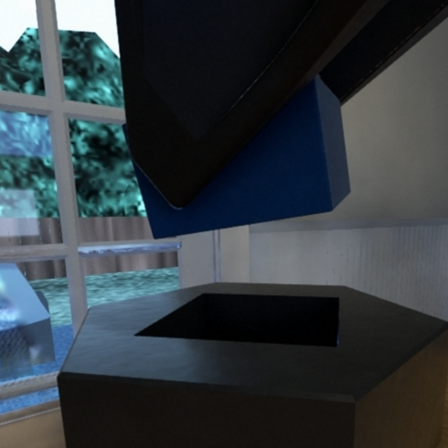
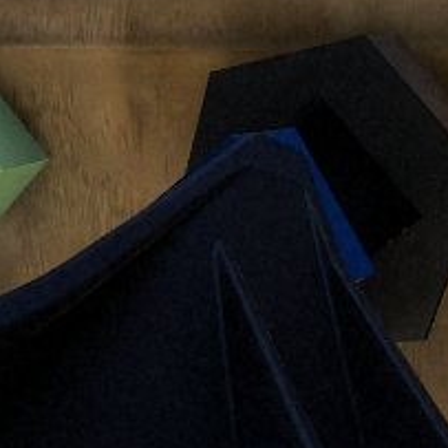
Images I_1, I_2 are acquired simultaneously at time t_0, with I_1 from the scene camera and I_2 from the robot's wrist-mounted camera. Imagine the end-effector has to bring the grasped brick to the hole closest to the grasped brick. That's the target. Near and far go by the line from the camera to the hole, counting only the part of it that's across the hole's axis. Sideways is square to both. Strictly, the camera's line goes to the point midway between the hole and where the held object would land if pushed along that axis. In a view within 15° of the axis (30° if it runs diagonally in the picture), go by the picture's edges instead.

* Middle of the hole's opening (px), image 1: (254, 313)
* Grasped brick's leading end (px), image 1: (264, 213)
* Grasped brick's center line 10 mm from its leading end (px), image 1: (254, 161)
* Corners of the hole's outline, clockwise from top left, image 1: (132, 335), (203, 292), (339, 297), (339, 347)
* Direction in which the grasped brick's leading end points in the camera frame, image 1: [0.19, 0.94, 0.29]
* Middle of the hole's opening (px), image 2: (313, 202)
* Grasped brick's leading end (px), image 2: (279, 234)
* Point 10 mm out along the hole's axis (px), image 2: (296, 212)
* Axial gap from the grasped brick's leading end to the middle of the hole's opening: 21.2 mm
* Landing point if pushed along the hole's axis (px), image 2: (319, 211)
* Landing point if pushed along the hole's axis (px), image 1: (264, 314)
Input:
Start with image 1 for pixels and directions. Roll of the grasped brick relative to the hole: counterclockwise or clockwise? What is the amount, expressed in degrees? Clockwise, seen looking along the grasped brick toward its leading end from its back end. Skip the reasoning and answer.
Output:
Clockwise, 7 degrees
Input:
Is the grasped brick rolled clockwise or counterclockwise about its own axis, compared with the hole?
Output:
Clockwise
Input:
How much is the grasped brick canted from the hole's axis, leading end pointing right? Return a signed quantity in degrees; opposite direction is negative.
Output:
+10
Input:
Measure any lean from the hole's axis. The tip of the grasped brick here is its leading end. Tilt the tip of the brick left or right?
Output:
Left
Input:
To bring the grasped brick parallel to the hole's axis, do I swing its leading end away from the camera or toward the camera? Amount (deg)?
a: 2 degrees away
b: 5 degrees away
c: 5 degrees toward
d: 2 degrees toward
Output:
c
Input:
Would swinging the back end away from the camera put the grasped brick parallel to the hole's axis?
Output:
Yes
